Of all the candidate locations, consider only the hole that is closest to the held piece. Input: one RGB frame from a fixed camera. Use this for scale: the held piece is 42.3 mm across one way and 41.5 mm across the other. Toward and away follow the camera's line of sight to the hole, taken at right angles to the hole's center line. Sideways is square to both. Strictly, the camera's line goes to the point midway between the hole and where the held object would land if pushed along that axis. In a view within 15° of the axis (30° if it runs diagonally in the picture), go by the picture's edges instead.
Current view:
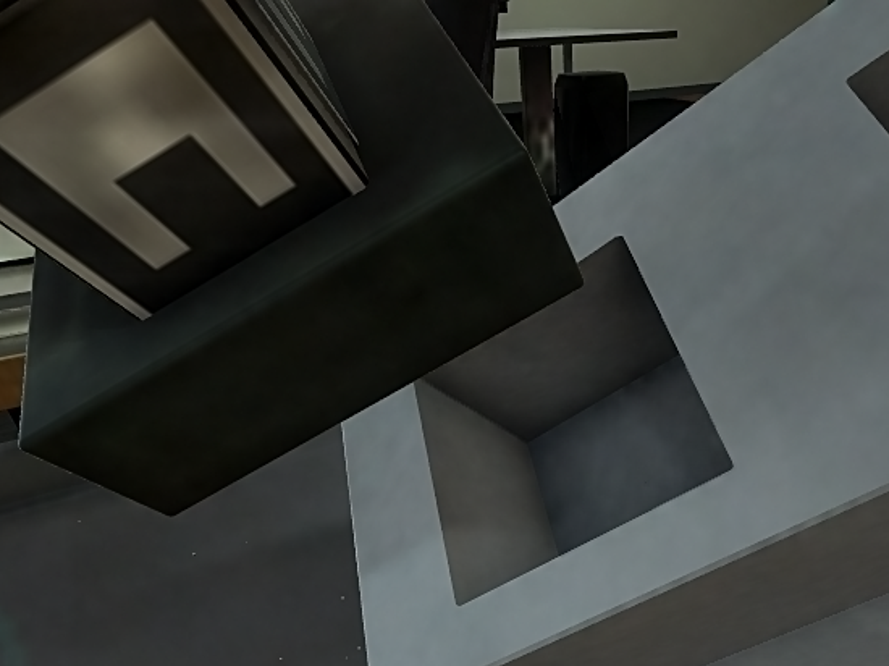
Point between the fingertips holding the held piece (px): x=55, y=14
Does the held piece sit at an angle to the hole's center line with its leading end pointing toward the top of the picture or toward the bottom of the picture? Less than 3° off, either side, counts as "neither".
Down
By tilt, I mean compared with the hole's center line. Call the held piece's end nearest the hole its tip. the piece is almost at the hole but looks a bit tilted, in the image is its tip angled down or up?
its tip is angled down.
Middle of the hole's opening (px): x=543, y=412
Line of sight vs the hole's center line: 41°
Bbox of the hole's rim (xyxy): [412, 228, 733, 609]
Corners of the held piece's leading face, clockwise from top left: x=152, y=245, x=452, y=64, x=586, y=290, x=170, y=524
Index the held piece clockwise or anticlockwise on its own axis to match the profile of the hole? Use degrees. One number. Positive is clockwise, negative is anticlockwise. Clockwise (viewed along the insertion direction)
8
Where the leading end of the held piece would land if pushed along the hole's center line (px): x=544, y=410
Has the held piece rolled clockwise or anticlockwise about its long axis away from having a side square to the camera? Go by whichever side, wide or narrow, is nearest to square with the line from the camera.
Clockwise
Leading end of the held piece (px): x=331, y=263
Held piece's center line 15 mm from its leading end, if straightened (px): x=188, y=165
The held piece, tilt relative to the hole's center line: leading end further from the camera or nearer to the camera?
Further
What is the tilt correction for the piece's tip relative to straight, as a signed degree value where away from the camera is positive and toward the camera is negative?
-6°
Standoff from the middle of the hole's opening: 40 mm
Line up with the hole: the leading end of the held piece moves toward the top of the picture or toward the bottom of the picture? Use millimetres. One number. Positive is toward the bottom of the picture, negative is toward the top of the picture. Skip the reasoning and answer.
0
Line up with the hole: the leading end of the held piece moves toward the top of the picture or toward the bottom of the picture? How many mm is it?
0 mm
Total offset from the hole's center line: 0 mm
